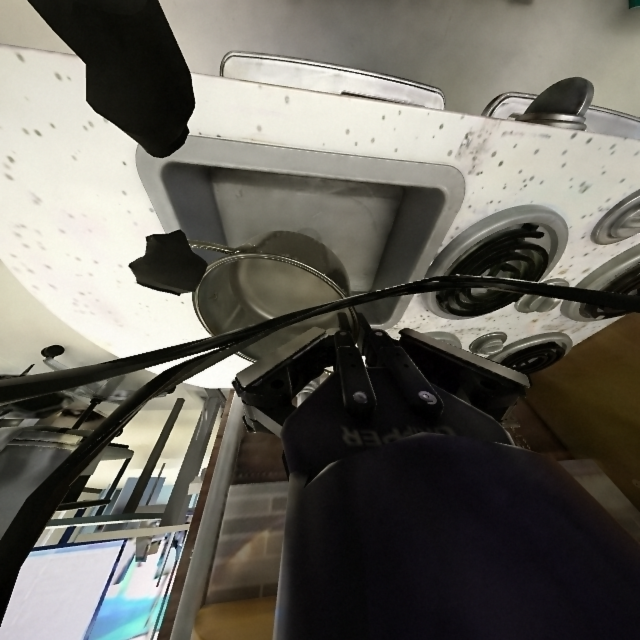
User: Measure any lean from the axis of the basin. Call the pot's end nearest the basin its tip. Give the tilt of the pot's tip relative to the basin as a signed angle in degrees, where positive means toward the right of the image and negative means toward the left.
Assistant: +10.1°

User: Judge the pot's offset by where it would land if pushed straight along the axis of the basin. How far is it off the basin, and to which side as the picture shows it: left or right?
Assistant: 17.3 mm to the left

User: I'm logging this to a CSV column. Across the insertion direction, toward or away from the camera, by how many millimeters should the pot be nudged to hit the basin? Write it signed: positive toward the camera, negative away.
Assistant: 12.6

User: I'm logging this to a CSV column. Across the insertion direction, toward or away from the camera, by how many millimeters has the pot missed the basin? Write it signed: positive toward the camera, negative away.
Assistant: -12.6
